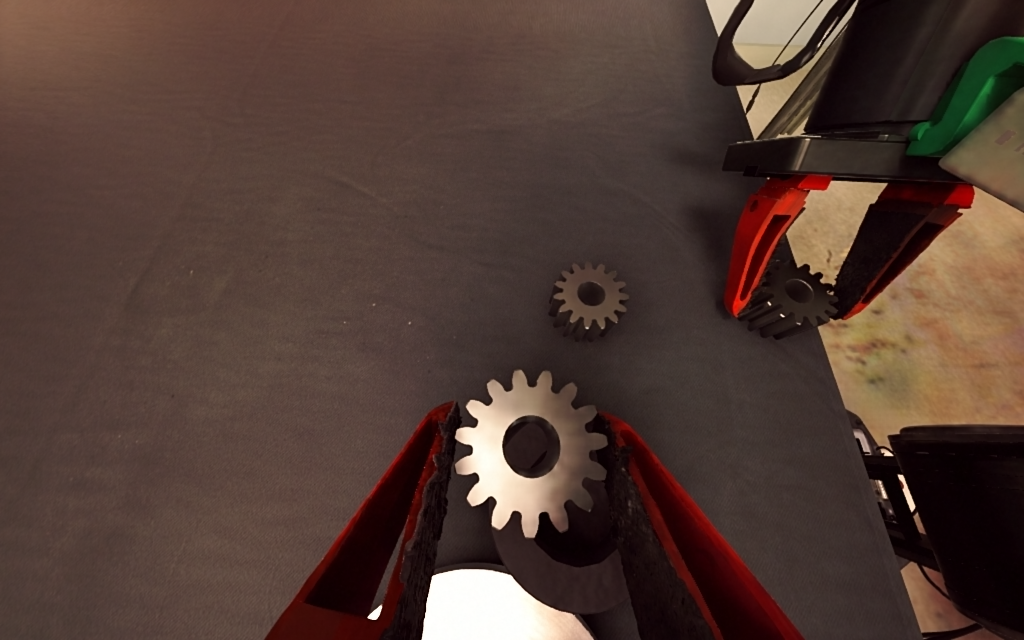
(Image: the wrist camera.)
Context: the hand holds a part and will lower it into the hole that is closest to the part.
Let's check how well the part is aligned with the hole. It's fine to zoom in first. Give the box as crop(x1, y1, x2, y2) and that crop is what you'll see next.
crop(370, 280, 720, 630)
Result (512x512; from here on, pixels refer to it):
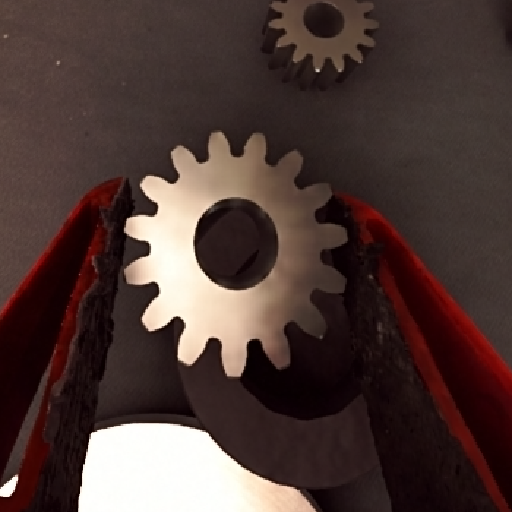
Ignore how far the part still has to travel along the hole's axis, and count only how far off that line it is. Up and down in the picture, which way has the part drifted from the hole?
Up
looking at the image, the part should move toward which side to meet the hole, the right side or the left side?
the right side
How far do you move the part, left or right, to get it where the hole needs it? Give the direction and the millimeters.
21.1 mm right
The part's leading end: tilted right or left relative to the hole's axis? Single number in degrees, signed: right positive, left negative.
0
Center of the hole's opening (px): [300, 323]
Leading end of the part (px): [228, 240]
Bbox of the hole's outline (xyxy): [222, 239, 379, 419]
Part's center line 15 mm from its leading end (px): [232, 241]
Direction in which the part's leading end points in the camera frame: [-0.01, 0.37, 0.93]
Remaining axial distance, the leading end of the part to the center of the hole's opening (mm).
Unclear when looking along the axis: roughly 14 to 29 mm. A look from the side would help.
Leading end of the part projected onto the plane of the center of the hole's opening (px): [223, 239]
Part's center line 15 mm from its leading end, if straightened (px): [231, 241]
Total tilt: 0°
